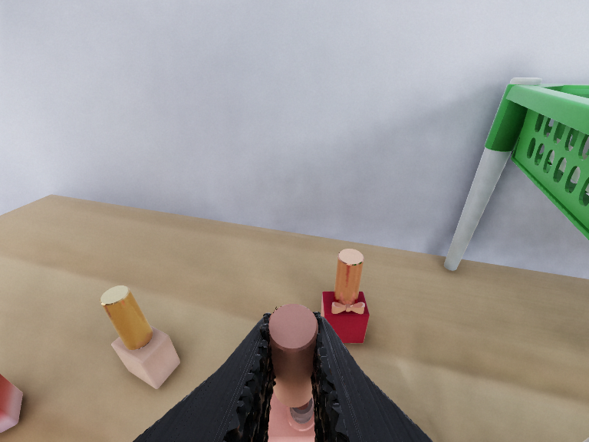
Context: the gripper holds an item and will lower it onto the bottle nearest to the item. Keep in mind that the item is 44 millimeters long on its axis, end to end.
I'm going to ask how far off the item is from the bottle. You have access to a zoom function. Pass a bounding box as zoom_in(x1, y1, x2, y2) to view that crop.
zoom_in(250, 280, 390, 420)
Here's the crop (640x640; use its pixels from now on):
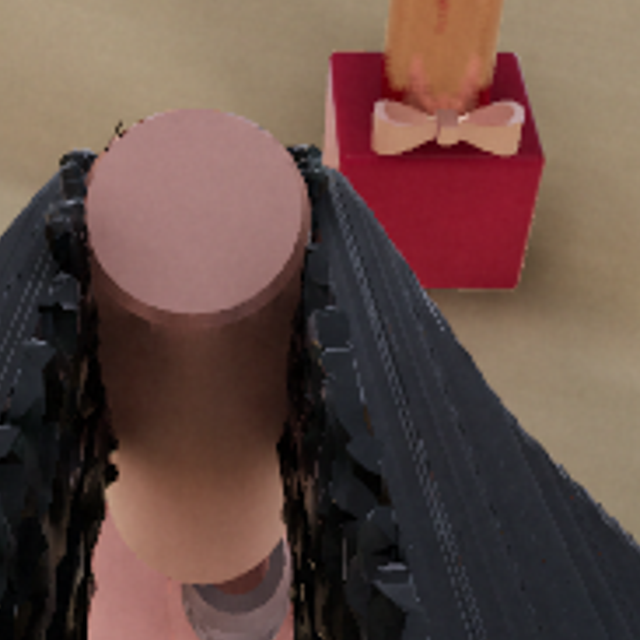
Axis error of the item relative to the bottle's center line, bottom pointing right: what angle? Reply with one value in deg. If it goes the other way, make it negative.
0
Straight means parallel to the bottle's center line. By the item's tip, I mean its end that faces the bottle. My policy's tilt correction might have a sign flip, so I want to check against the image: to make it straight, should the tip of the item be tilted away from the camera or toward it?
The tip should be tilted toward the camera.
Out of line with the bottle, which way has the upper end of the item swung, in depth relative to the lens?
Toward the lens
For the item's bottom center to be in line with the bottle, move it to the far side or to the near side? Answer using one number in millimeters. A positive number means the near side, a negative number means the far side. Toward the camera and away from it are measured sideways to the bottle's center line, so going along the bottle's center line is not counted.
-1.6
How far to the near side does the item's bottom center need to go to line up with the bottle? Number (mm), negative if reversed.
-1.6
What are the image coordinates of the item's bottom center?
(202,468)
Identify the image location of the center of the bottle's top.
(235,555)
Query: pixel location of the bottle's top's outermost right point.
(287,554)
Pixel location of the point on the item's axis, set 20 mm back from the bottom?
(199,367)
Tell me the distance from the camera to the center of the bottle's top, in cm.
14.2 cm
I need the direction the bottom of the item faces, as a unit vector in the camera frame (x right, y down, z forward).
[0.01, 0.78, 0.62]
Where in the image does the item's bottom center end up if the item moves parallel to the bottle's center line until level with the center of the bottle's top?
(205,575)
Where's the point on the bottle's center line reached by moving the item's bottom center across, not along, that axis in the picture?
(235,447)
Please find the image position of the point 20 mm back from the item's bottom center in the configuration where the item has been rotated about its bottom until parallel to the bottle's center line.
(197,339)
